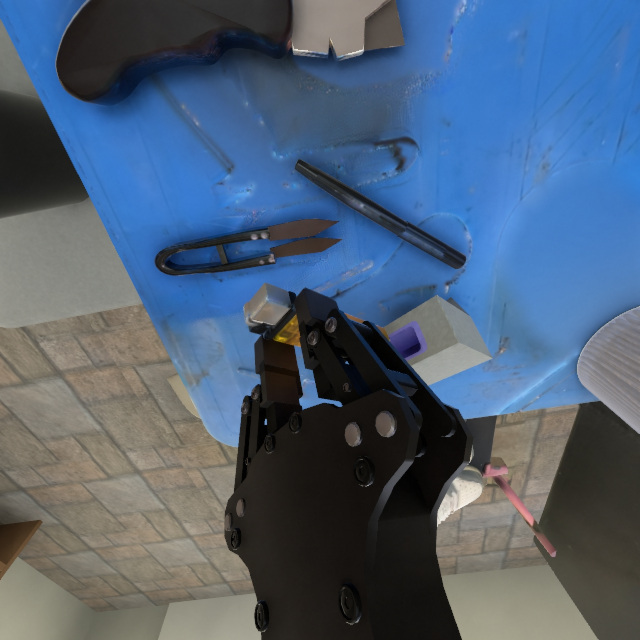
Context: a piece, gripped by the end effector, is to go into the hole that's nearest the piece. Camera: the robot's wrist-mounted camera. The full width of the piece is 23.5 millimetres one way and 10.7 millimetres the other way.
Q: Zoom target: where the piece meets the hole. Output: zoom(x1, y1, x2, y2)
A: zoom(220, 180, 480, 440)
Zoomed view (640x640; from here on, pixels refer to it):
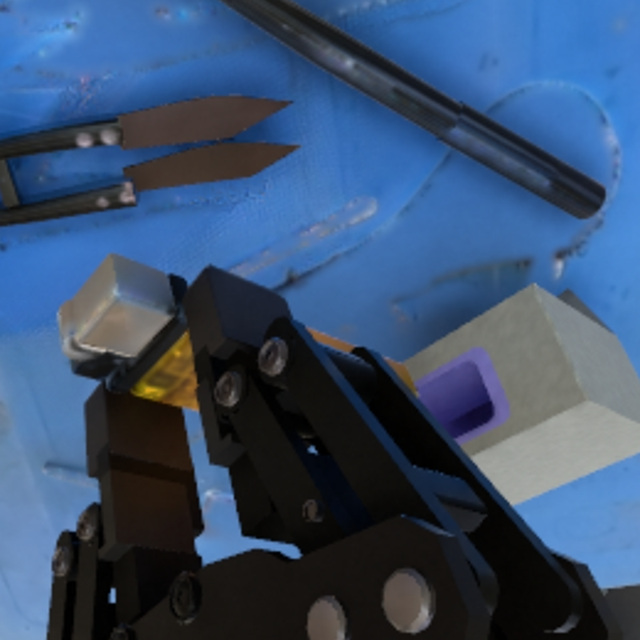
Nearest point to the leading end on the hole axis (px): (413,406)
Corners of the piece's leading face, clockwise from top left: (339,415), (407,363), (424,399), (352,451)
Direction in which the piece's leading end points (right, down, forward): [0.74, 0.25, 0.63]
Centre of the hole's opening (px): (434,413)
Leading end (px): (379,408)

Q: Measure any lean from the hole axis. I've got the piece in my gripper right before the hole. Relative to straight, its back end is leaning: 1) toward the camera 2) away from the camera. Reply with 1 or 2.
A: 2

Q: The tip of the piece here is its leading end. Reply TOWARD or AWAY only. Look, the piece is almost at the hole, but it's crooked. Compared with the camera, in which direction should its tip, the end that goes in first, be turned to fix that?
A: AWAY

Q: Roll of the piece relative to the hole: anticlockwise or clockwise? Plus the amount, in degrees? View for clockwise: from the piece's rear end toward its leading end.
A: Anticlockwise, 6 deg

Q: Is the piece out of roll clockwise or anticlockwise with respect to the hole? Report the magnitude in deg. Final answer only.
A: Anticlockwise, 6 deg

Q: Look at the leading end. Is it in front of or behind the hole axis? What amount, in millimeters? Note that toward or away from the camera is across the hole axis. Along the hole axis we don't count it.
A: Behind, 9 mm

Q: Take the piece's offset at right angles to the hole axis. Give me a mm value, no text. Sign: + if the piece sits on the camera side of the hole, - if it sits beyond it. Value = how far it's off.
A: -9

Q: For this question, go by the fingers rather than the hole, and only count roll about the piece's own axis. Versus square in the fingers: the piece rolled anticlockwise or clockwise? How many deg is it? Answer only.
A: Clockwise, 2 deg
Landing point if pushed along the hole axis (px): (400,414)
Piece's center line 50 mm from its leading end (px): (219,358)
